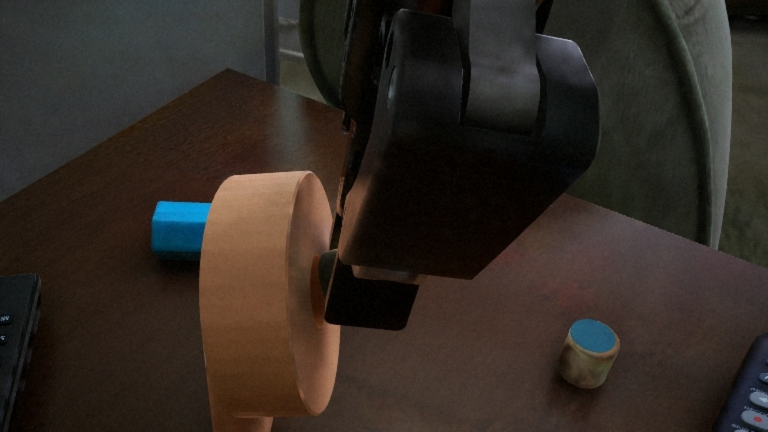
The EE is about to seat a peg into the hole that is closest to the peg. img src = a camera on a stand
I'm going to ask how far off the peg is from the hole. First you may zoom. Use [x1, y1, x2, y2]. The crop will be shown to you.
[270, 230, 400, 360]
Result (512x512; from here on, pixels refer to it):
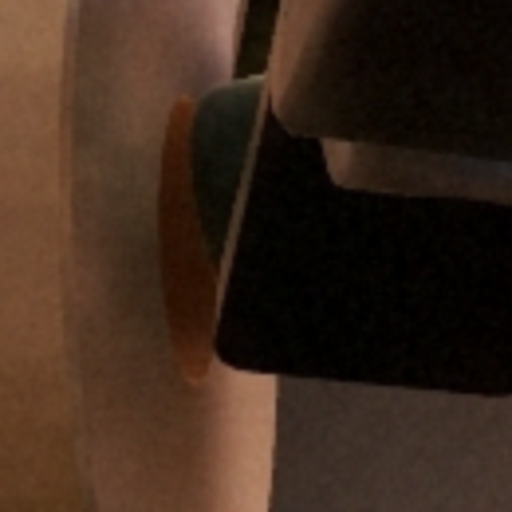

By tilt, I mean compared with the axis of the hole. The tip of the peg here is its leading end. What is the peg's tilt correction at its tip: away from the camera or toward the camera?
The tip needs 4° toward the camera.

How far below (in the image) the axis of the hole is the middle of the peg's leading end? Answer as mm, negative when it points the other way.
-1.4

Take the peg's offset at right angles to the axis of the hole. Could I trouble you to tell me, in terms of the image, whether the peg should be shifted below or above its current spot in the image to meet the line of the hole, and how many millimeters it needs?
Below, 1.4 mm

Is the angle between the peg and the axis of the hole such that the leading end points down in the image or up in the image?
Down

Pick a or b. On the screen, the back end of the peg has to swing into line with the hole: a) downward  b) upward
a
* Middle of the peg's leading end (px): x=230, y=217
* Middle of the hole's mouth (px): x=191, y=239
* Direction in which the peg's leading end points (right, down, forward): [-0.96, 0.23, 0.17]
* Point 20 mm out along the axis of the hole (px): x=477, y=226
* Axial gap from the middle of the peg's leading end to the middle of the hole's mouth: 2.2 mm
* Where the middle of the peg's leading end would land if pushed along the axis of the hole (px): x=199, y=218
